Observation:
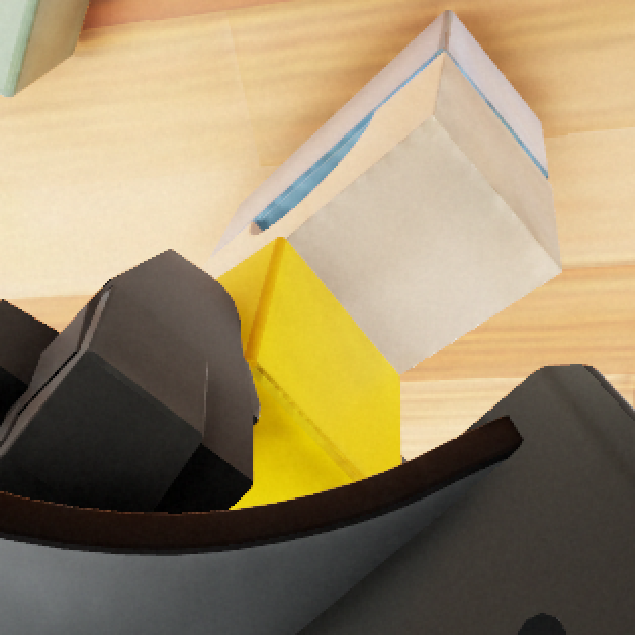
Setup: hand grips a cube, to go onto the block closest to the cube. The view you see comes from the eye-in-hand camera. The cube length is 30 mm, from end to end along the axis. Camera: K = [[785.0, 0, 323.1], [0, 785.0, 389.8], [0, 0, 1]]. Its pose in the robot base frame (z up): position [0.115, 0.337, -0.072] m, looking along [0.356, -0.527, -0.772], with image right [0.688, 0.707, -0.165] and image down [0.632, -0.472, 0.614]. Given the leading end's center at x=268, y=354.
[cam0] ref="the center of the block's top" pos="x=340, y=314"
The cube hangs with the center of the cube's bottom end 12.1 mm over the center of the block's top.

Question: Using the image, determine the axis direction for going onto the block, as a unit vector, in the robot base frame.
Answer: [0.00, 0.00, -1.00]
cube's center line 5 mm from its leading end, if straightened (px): x=260, y=375

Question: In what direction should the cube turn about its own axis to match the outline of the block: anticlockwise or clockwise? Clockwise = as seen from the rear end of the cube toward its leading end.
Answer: anticlockwise

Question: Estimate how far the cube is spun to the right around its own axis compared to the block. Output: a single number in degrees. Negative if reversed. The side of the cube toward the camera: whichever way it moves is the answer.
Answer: 7

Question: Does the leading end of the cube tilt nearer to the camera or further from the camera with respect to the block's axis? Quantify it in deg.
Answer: 3° further

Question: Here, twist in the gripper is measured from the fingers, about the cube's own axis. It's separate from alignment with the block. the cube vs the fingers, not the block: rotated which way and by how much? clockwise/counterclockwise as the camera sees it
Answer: clockwise, 8°
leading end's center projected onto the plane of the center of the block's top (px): x=285, y=309

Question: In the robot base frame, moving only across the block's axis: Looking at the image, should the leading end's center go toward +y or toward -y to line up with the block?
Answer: +y
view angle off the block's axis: 34°

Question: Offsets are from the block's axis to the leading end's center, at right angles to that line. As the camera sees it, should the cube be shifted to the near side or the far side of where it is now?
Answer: the near side

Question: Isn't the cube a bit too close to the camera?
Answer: No

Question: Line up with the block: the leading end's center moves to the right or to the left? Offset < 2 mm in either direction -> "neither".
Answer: right
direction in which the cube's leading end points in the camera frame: [0.07, -0.60, 0.80]

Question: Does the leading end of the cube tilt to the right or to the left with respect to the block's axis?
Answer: left

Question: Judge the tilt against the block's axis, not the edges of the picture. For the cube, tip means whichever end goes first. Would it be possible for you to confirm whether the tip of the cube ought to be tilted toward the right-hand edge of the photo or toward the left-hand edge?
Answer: It ought to be tilted toward the right-hand edge.

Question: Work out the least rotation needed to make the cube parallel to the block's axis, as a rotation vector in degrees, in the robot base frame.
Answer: [5, -2, 0]
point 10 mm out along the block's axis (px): x=330, y=351
